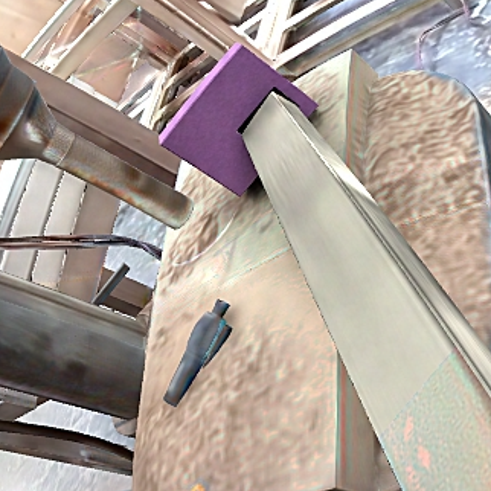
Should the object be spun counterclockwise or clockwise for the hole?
Clockwise
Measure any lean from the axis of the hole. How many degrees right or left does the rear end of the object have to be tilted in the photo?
2° right.
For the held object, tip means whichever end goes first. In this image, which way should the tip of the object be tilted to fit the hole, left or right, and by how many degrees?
Left, 2 degrees
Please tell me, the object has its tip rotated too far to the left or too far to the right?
Too far to the right.
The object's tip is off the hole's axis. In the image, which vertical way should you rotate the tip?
Down
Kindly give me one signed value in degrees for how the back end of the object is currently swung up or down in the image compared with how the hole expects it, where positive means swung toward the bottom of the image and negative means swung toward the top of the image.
+4°
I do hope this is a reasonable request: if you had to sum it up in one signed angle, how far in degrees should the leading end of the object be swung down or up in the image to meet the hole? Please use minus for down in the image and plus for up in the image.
-4°
